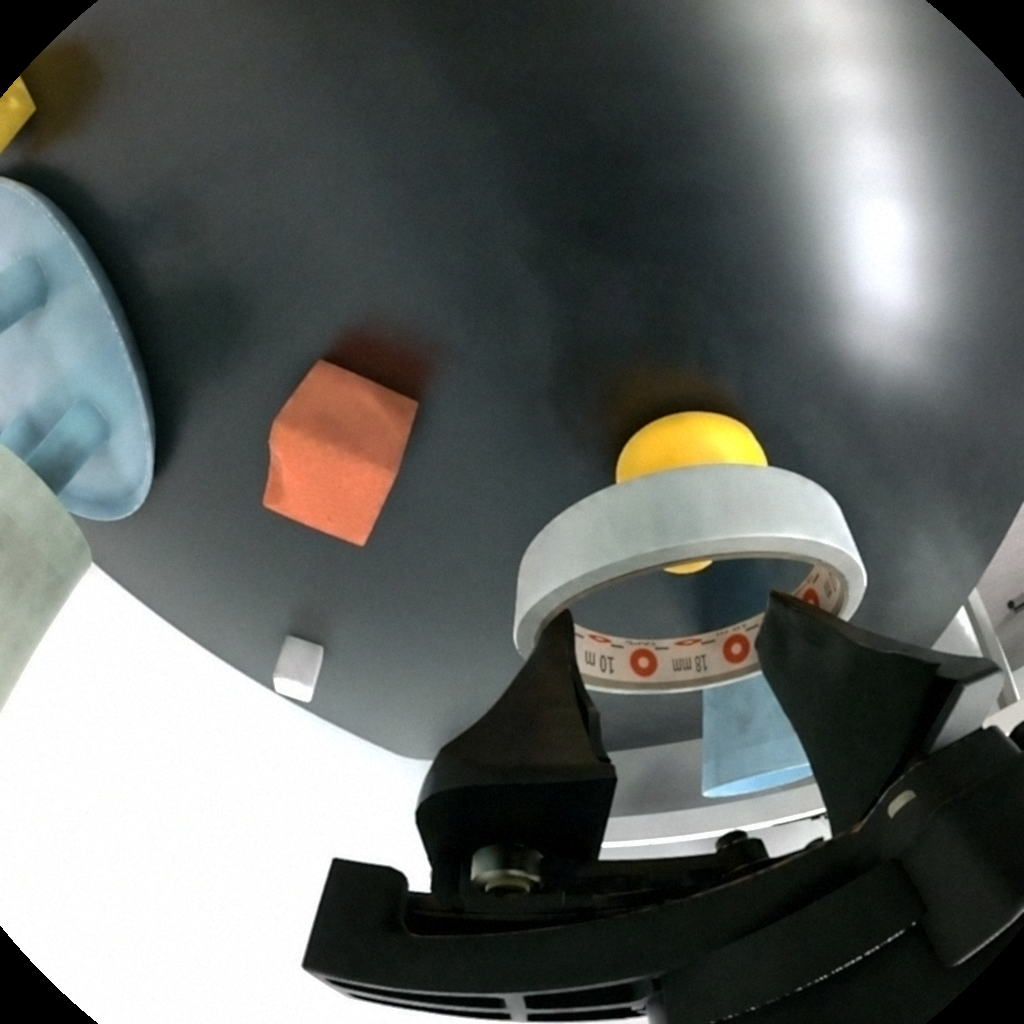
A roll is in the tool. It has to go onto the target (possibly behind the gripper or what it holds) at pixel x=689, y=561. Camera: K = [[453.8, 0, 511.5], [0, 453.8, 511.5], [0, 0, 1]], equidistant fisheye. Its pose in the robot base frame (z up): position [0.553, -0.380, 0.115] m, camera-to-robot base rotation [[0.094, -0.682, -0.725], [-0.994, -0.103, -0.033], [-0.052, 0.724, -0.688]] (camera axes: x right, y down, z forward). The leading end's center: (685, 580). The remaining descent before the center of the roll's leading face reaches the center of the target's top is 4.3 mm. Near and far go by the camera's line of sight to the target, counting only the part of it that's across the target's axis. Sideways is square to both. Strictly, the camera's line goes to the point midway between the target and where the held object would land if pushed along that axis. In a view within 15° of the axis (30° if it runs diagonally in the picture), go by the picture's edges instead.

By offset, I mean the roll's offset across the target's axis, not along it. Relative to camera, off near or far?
Far
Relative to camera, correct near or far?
Near
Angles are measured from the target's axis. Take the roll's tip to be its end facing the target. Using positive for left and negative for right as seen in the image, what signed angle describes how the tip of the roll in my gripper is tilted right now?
-3°
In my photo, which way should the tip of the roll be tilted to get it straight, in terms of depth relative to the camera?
Away from the camera
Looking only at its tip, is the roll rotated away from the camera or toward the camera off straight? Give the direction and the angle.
Toward the camera, 3°
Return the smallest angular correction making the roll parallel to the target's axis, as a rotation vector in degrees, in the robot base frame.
[1, 4, 0]
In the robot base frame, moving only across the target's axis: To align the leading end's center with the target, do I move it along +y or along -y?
-y
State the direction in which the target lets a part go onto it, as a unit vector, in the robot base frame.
[0.00, 0.00, -1.00]
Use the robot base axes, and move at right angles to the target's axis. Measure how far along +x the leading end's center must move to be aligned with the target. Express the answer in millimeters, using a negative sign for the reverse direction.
3.1
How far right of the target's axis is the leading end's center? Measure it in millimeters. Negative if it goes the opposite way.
-2.1
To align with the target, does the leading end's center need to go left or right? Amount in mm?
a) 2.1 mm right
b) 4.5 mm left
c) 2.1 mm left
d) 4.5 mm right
a
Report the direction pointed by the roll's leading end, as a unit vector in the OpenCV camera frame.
[0.07, -0.77, 0.63]
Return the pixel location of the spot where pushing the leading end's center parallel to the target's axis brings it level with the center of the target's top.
(682, 567)
